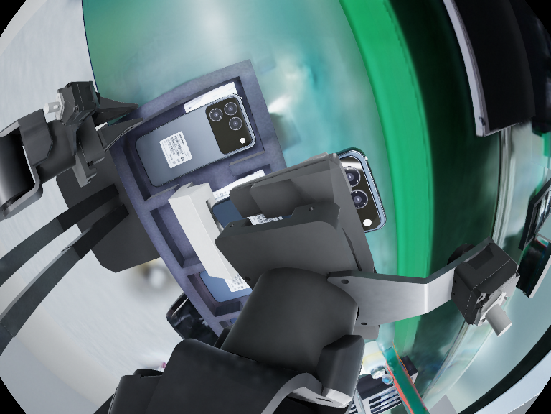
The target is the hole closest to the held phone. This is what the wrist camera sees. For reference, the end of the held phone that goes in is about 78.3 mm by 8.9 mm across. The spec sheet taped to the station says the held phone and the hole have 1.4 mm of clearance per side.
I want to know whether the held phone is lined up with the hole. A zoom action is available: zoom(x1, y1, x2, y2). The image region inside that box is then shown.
zoom(160, 60, 410, 310)
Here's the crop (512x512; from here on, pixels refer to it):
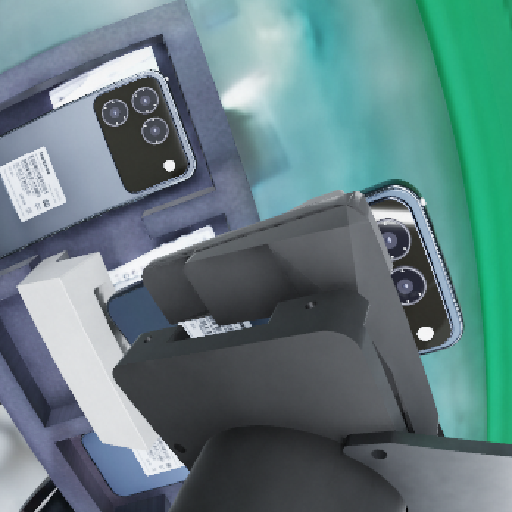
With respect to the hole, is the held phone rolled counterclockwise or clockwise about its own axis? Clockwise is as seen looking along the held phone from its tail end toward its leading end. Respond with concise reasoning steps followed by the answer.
Across its leading end, its midline runs from (108, 309) to (175, 398)
Matched to the hole, that would run from (112, 305) to (173, 402)
So it's rolled about 6° counterclockwise
So: counterclockwise
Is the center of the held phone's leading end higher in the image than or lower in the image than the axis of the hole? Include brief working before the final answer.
Leading end at (143, 355), hole at (128, 347)
Gap along the axis ≈ 16.7 mm
Pushed straight in, it lands at (122, 356)
Its miss has a component of 8.2 px toward the bottom of the picture
Scale that way ≈ 1.75 px/mm
Offset = 8.2 / 1.75 = 4.7 mm
So: lower
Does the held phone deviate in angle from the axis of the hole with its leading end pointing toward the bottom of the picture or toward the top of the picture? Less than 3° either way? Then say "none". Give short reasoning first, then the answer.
Leading end at (143, 355)
50 mm back along its center line: (216, 334)
If it were straight, that would be at (218, 354)
The difference has a component of 20.6 px toward the top of the picture
At about 2.08 px/mm, that's 20.6 / 2.08 = 9.9 mm
Its tail end leans asin(9.9 / 50) = 11° that way, so its leading end points toward the bottom of the picture
So: down
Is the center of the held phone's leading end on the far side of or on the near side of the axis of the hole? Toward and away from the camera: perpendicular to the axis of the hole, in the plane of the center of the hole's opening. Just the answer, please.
near side
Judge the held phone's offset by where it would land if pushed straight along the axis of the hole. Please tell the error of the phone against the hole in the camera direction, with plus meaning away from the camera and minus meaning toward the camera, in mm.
-5.0 mm
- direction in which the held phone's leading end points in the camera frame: [-0.82, 0.28, 0.50]
